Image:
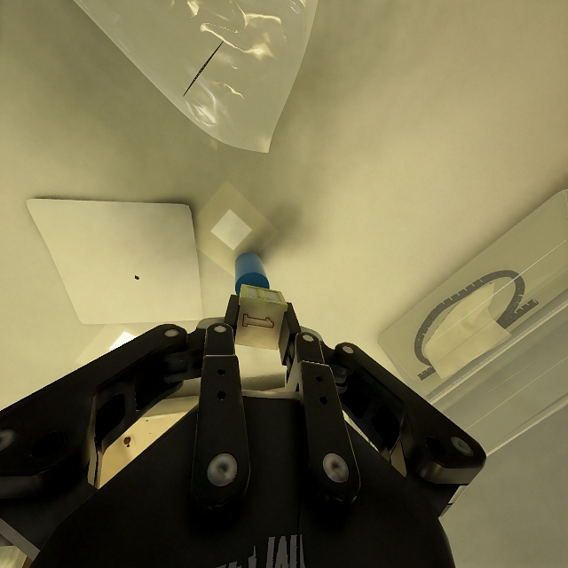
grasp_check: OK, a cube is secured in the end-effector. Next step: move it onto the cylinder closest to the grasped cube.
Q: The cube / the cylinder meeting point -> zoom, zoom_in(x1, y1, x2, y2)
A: zoom_in(200, 250, 320, 370)
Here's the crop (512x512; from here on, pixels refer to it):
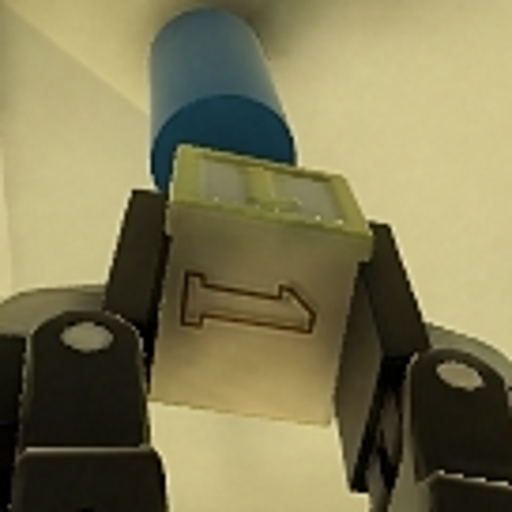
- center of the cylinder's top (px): (224, 163)
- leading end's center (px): (247, 243)
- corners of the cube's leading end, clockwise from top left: (178, 142), (348, 172), (311, 337), (146, 314)
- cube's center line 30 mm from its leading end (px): (256, 315)
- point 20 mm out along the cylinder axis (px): (233, 212)
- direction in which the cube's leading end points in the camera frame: [-0.15, -0.24, 0.96]
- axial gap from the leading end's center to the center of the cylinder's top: 27.9 mm
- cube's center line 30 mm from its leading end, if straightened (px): (268, 350)
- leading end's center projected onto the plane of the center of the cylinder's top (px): (233, 172)
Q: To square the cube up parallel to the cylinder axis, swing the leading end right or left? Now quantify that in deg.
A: left, 1.6°
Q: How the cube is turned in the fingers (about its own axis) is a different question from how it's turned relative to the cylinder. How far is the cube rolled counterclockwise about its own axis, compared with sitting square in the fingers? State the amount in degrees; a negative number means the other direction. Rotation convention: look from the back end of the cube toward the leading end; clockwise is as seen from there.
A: -1.9
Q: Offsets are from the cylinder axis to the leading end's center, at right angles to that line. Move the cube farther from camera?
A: No
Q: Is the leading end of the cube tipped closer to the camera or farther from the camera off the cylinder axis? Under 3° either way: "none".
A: farther
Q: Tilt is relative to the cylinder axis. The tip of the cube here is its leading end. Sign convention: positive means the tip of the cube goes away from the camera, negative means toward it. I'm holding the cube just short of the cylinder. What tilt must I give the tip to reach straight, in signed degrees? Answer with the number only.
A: -11.1
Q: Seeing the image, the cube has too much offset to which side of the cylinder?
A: The right
